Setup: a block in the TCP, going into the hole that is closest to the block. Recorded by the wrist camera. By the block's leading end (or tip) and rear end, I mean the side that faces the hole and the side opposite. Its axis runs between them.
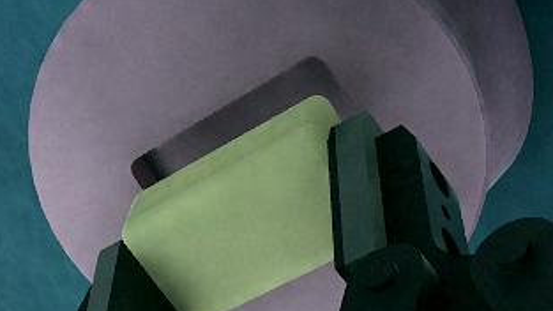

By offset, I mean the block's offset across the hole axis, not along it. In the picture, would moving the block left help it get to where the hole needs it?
Yes

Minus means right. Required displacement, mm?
2 mm

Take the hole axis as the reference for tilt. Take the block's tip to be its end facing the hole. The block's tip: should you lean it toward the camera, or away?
away

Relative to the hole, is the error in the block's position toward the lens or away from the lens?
Toward the lens
